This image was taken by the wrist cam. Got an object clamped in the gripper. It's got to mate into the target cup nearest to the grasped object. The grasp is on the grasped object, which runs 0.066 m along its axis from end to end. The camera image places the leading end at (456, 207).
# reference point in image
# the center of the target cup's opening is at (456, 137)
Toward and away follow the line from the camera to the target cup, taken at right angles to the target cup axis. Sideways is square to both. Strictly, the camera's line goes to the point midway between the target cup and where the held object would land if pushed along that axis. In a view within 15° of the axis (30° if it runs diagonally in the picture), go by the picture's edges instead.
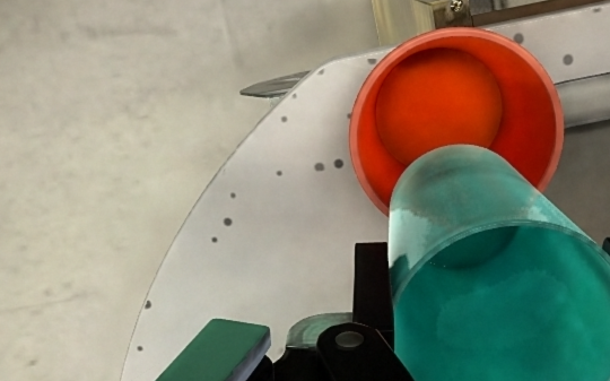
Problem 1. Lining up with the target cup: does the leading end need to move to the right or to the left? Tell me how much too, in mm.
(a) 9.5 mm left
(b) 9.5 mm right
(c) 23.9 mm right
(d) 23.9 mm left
b
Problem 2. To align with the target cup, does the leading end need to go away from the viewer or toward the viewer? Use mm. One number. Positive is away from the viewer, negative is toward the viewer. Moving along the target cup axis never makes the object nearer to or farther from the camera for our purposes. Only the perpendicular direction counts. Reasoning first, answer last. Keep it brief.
Leading end at (456, 207), target cup at (456, 137)
Gap along the axis ≈ 4.4 mm
Pushed straight in, it lands at (454, 203)
Its miss has a component of 55.4 px away from the viewer
Scale that way ≈ 3.5 px/mm
Offset = 55.4 / 3.5 = 15.8 mm
Final answer: -15.8
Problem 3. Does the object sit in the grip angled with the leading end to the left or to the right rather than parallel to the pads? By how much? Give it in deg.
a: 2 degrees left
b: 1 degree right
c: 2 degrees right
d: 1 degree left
a
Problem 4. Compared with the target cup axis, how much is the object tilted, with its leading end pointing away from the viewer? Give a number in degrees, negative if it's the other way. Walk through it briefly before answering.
Leading end at (456, 207)
50 mm back along its center line: (493, 296)
If it were straight, that would be at (492, 278)
The difference has a component of 16.4 px away from the viewer
At about 4.34 px/mm, that's 16.4 / 4.34 = 3.8 mm
Its back end leans asin(3.8 / 50) = 4° that way, so its leading end points toward the viewer
Final answer: -4
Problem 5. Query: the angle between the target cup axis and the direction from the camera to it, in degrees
15
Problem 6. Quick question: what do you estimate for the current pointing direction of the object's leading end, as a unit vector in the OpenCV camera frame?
[-0.03, -0.37, 0.93]
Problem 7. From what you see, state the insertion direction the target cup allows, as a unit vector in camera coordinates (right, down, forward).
[-0.02, -0.29, 0.96]
